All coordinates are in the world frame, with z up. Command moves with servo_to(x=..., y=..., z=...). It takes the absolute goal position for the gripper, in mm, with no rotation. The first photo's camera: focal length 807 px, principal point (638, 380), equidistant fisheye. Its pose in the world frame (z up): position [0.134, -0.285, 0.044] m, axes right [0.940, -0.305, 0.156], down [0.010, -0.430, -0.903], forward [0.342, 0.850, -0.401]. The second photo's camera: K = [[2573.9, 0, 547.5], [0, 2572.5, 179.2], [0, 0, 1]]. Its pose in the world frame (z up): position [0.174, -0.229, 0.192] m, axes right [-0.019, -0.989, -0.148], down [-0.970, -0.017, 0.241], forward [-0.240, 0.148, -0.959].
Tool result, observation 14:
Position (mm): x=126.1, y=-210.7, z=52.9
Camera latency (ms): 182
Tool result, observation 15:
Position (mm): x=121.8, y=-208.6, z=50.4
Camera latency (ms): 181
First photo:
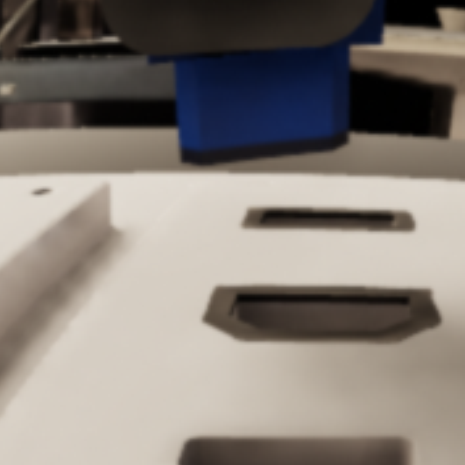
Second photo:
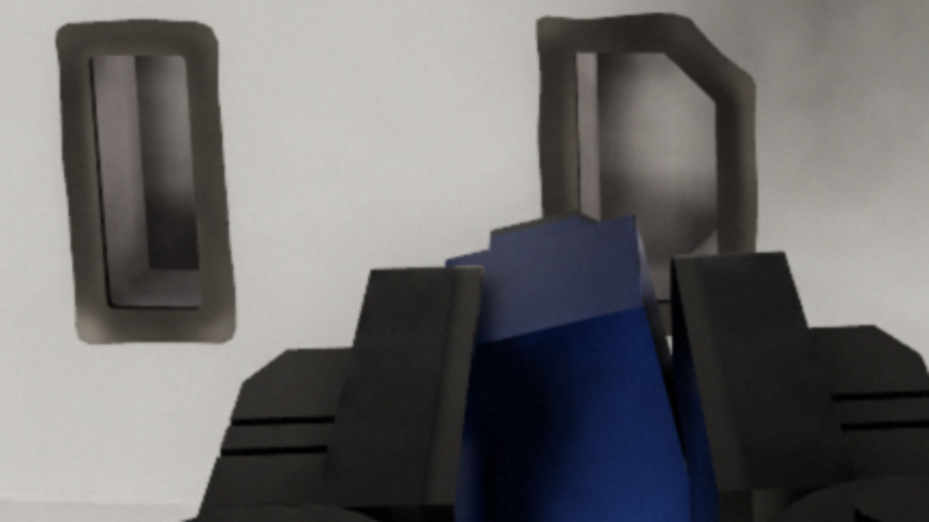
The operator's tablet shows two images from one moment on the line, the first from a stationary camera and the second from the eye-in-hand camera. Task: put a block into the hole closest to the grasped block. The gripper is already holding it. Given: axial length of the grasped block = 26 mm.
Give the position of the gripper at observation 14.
x=126.1, y=-210.7, z=52.9
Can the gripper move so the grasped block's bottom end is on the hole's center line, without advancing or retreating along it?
servo_to(x=128.1, y=-211.4, z=50.4)
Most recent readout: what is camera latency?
181 ms
